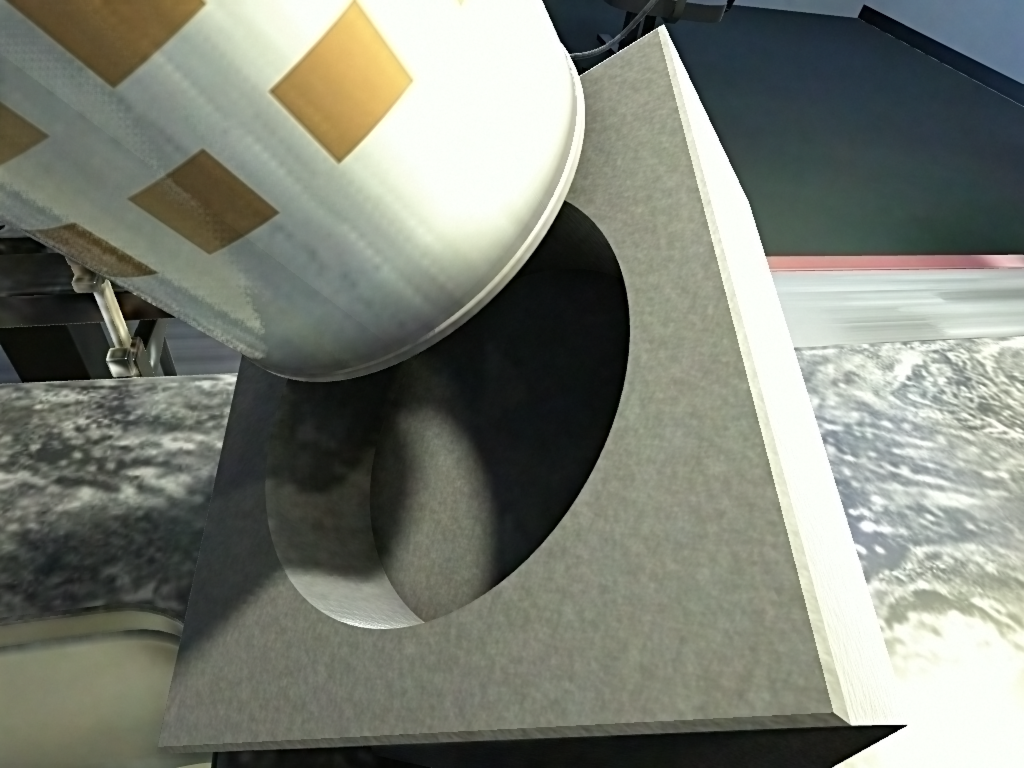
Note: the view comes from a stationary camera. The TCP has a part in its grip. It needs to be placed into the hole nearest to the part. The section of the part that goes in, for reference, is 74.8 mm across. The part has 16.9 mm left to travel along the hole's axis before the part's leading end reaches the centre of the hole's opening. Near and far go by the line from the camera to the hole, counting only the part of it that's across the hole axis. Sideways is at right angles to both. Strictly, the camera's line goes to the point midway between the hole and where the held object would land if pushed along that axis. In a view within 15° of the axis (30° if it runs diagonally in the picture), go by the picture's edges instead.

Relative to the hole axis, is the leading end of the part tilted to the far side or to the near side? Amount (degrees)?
Far side, 8°

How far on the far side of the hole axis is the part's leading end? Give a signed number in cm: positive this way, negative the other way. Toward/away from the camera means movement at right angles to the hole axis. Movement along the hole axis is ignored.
1.9

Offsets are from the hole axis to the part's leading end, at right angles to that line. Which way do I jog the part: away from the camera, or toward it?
toward

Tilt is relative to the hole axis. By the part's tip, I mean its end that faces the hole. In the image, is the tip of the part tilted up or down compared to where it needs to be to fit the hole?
down
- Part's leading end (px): (381,184)
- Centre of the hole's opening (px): (416,382)
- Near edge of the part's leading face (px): (521,269)
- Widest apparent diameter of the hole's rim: 478 px
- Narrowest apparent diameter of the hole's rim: 313 px
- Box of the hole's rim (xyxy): [265, 188, 628, 626]
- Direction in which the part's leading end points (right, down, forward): [0.43, 0.39, 0.81]
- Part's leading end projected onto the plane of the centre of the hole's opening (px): (444,239)
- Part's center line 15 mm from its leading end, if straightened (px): (313,124)
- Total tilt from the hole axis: 9°
